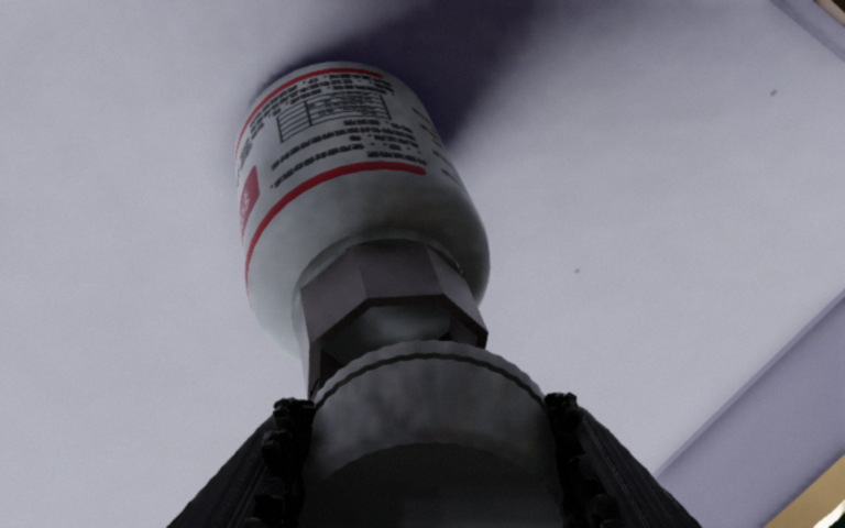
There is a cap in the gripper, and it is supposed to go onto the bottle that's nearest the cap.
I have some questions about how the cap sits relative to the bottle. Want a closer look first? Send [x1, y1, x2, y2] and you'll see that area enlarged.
[220, 68, 680, 528]
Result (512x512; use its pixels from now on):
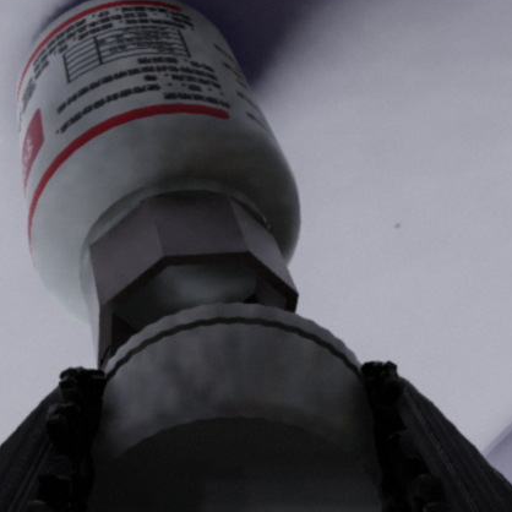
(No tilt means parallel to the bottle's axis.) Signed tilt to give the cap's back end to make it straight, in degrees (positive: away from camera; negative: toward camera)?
+8°
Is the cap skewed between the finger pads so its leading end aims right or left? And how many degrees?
0°
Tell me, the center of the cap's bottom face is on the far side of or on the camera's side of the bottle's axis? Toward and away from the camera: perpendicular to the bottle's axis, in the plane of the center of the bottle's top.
far side
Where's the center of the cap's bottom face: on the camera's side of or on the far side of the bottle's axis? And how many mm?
2.2 mm to the far side
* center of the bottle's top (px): [198, 332]
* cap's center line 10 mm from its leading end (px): [234, 484]
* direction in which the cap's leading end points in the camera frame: [0.00, -0.51, 0.86]
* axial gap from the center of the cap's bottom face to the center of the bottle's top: 11.2 mm
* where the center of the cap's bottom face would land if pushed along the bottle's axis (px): [212, 342]
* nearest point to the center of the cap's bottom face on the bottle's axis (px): [219, 404]
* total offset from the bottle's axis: 2.5 mm
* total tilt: 14°
